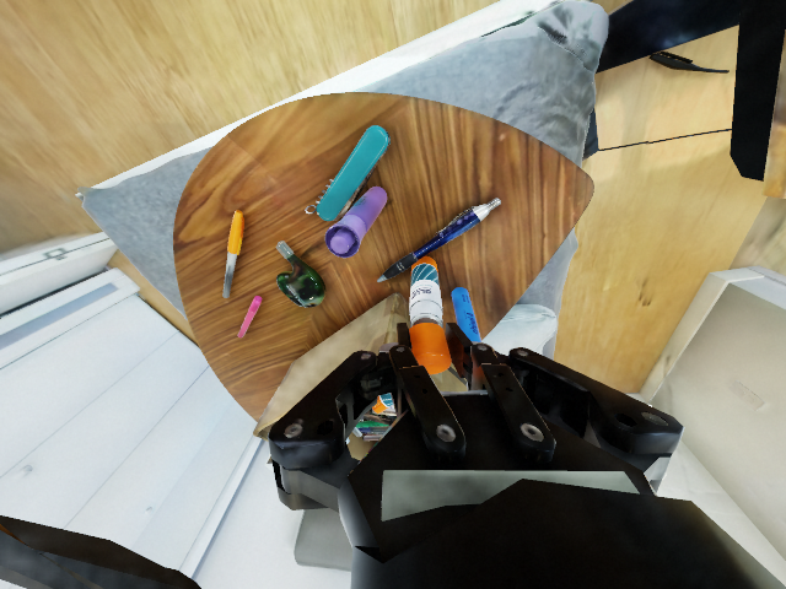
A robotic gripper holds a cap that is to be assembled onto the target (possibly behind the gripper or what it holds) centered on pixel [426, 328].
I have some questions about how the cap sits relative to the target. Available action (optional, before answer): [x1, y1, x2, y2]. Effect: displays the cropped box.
[360, 290, 490, 420]
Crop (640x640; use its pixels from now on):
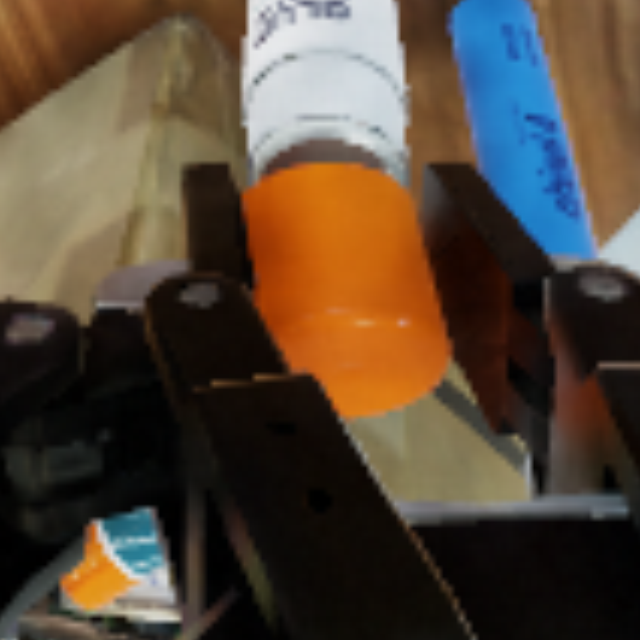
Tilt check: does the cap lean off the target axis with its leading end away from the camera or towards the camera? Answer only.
Towards
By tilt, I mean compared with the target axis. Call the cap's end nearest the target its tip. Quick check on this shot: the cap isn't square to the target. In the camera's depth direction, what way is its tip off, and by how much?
Toward the camera, 10°
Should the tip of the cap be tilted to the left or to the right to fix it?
The tip should be tilted to the right.
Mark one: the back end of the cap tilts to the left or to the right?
right
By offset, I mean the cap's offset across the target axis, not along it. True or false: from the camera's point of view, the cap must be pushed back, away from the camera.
False
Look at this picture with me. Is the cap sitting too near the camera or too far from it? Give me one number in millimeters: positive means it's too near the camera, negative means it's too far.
-2 mm
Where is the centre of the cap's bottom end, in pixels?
(320, 220)
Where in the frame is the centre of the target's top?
(328, 190)
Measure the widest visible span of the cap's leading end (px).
186 px
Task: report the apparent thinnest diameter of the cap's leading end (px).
110 px
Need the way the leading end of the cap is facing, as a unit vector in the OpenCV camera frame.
[-0.03, -0.68, 0.73]
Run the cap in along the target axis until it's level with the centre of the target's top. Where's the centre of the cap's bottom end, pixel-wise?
(320, 200)
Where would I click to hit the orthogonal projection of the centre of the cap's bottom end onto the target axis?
(329, 210)
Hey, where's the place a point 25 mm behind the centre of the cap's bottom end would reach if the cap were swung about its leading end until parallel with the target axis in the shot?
(322, 354)
